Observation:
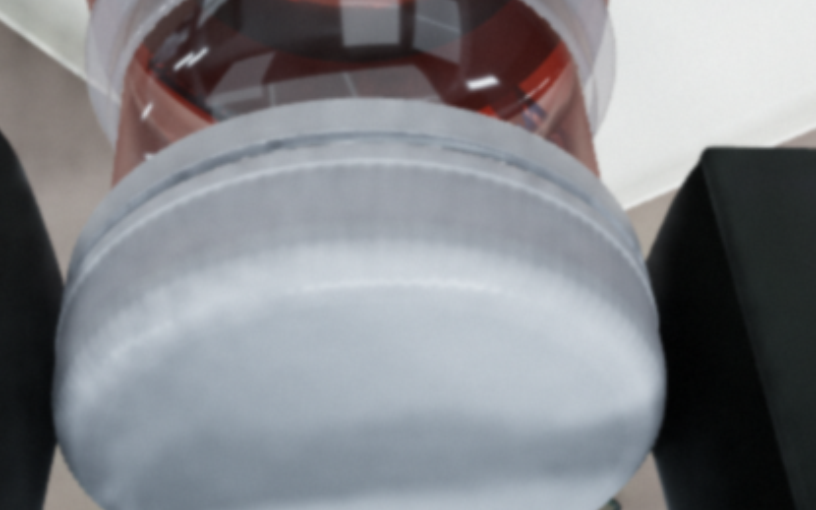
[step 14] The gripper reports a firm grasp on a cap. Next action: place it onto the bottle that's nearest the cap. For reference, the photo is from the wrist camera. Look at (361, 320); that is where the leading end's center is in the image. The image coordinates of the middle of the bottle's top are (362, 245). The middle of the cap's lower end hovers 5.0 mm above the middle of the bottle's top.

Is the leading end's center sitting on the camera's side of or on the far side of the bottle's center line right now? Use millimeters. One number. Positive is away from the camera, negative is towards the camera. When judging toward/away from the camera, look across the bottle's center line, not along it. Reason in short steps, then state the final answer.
Leading end at (361, 320), bottle at (362, 245)
Gap along the axis ≈ 5.0 mm
Pushed straight on, it lands at (360, 262)
Its miss has a component of 17.2 px away from the camera
Scale that way ≈ 8.07 px/mm
Offset = 17.2 / 8.07 = 2.1 mm
Answer: 2.1
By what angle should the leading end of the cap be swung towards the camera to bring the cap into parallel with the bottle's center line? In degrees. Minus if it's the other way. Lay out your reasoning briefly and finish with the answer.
If it were straight, the cap would be seen about 58° from end-on
It's seen about 51° from end-on
Its rear end leans 58 - 51 = 7° towards the camera, so its leading end points away from the camera
Answer: 7
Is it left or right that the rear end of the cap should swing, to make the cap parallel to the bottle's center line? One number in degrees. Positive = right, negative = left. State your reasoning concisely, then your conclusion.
Leading end at (361, 320)
10 mm back along its center line: (366, 439)
If it were straight, that would be at (365, 448)
The difference has a component of 1.4 px right
At about 15.27 px/mm, that's 1.4 / 15.27 = 0.1 mm
Its rear end leans asin(0.1 / 10) = 1° that way, so its leading end points left
Answer: -1
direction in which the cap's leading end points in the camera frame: [-0.07, -0.78, 0.62]
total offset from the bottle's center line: 2.1 mm
